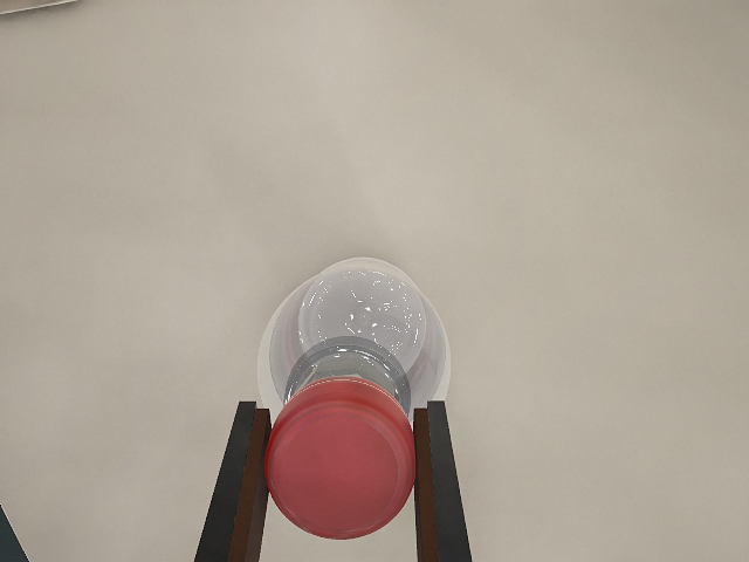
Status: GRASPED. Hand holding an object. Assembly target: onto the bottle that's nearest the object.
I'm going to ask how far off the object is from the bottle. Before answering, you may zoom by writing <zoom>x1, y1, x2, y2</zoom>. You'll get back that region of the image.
<zoom>220, 282, 500, 562</zoom>
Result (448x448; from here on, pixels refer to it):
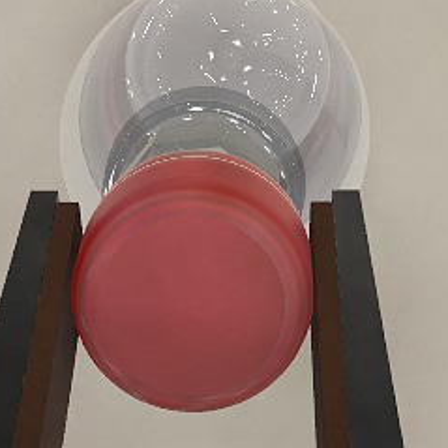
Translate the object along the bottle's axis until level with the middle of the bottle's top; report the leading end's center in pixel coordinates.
x=198, y=248
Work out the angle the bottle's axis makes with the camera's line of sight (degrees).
15°
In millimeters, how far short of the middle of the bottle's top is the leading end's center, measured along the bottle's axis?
Can't tell exactly when looking along the axis: about 0 to 16 mm. A look from the side would settle it.
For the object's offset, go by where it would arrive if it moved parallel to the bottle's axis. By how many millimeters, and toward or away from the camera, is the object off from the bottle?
3.2 mm away from the camera.
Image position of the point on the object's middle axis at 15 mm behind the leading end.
x=192, y=297
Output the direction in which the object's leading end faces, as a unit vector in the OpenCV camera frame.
[0.00, -0.14, 0.99]
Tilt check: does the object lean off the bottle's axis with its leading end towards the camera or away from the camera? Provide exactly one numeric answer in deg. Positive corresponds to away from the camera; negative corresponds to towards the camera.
-4
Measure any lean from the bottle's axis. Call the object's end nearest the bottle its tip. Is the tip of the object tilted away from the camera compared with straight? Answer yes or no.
no
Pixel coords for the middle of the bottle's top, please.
x=196, y=225
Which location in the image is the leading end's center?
x=197, y=256
